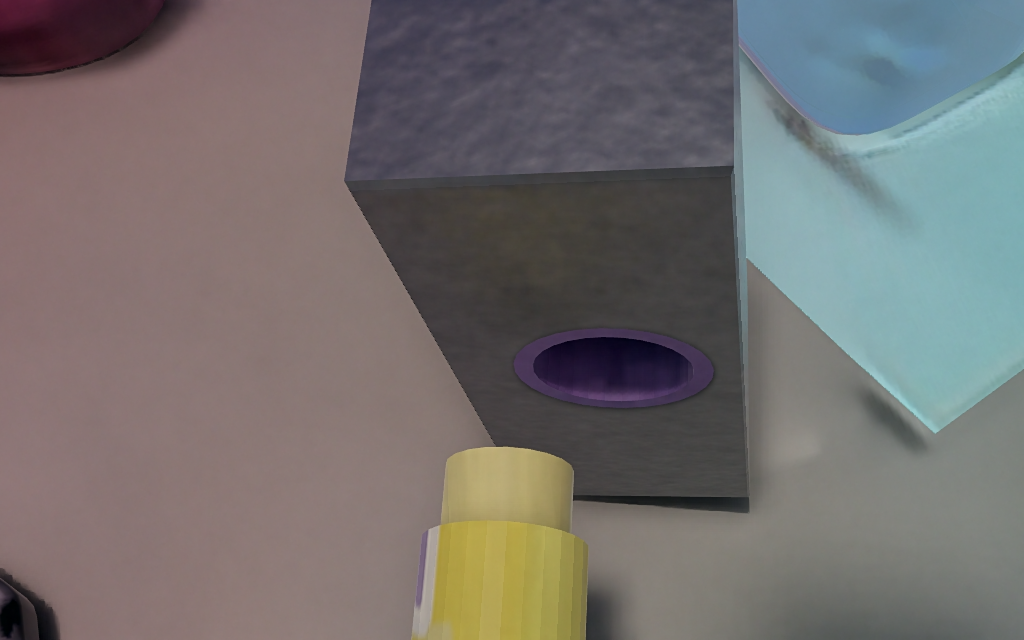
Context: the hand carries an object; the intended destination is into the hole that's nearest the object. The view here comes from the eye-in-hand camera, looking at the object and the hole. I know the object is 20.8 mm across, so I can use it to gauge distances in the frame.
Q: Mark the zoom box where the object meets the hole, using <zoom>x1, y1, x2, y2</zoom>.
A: <zoom>250, 90, 800, 640</zoom>
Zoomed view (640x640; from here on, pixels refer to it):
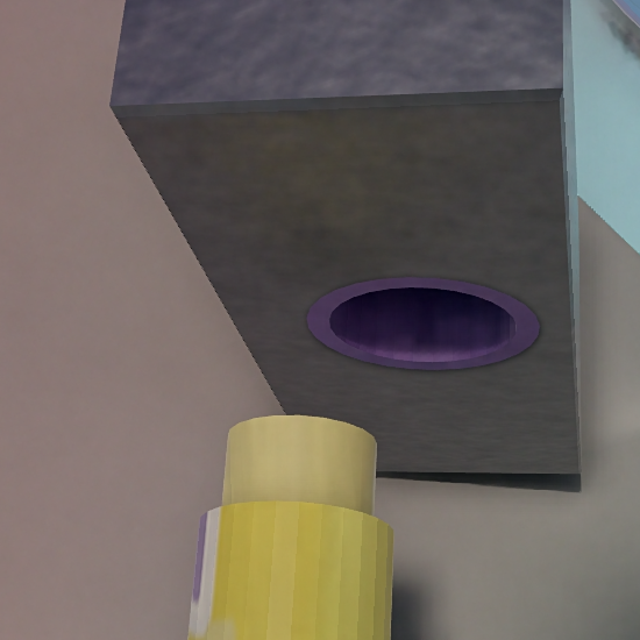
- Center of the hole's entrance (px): [422, 326]
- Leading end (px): [302, 440]
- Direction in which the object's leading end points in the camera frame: [0.06, -0.90, 0.43]
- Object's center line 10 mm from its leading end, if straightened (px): [295, 529]
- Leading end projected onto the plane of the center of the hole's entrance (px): [312, 305]
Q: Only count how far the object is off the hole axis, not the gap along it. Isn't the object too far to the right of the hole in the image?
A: No
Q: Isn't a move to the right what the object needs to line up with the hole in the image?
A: Yes
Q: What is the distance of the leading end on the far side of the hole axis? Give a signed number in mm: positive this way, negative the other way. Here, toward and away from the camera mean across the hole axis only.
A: -4.4
